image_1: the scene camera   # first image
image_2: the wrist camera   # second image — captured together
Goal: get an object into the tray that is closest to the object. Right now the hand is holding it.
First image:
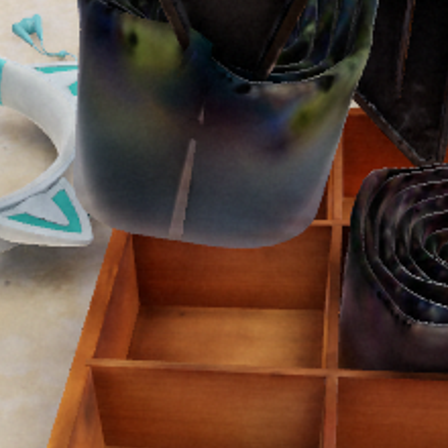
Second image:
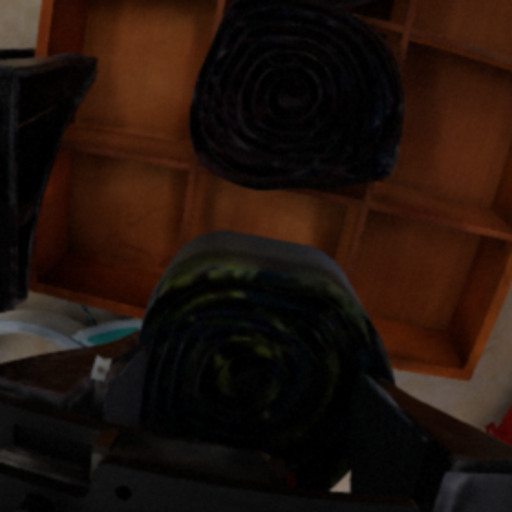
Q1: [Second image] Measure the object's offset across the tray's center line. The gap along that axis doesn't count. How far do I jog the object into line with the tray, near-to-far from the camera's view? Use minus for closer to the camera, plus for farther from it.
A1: -4.8 mm
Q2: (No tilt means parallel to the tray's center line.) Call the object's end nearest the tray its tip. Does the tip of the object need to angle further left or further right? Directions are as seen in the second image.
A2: Further right
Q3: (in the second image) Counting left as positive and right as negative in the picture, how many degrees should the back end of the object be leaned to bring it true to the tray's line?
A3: 3°
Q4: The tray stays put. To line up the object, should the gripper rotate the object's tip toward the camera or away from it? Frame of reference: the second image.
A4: Rotate the tip 11° toward the camera.
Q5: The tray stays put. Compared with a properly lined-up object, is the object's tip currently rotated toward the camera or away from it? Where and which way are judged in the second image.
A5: The tip is rotated 11° away from the camera.
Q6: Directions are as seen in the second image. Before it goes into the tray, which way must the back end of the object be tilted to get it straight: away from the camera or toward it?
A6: The back end must be tilted 11° away from the camera.
